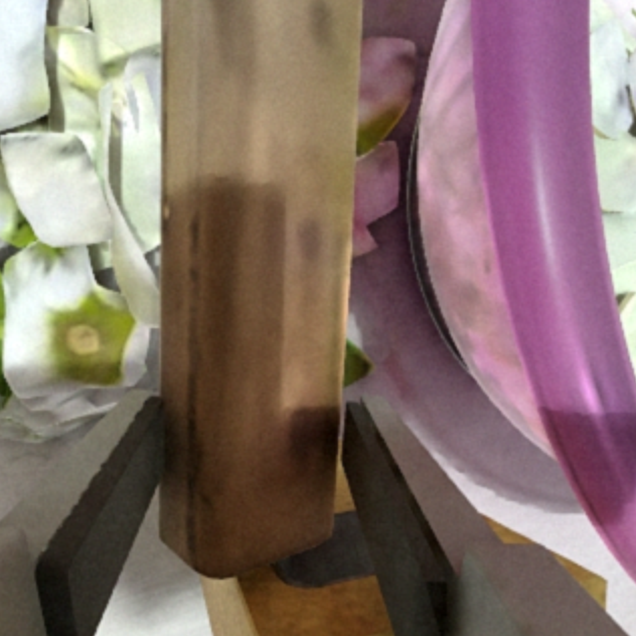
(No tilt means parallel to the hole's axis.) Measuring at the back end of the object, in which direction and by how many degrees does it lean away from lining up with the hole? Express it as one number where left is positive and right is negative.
-7°
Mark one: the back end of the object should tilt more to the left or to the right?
left
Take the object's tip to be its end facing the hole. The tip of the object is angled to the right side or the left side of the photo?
It is angled to the left side.
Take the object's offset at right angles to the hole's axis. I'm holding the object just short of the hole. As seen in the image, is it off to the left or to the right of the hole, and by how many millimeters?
To the left, 20.7 mm
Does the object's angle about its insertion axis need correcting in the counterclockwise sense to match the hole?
No.
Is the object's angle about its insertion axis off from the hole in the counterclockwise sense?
Yes.
